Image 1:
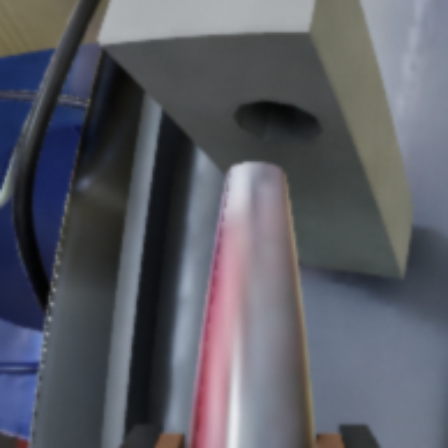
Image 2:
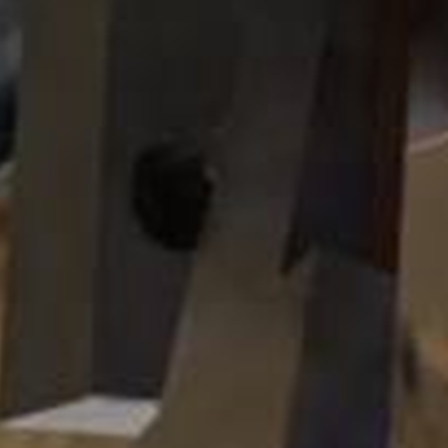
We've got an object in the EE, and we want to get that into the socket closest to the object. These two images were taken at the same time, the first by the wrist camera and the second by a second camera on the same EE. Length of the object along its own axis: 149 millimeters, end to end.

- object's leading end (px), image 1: (256, 174)
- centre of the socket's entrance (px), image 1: (277, 123)
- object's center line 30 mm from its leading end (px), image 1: (252, 395)
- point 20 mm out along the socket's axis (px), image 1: (250, 262)
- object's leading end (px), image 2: (237, 162)
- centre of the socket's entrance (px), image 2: (179, 193)
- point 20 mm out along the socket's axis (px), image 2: (295, 148)
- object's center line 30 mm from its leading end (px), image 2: (380, 74)
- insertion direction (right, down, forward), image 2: [-0.69, 0.32, 0.65]
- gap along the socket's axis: 7 mm
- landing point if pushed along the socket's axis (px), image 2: (199, 177)
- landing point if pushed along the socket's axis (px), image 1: (265, 129)

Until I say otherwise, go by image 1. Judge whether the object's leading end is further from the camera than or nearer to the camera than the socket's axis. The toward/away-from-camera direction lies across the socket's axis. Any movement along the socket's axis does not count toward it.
further

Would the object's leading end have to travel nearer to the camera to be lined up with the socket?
yes

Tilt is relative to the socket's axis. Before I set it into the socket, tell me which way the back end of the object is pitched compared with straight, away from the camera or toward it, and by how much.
Toward the camera by 3°

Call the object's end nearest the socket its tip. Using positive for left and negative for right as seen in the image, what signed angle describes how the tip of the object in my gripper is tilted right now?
9°

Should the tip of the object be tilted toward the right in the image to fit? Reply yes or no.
yes
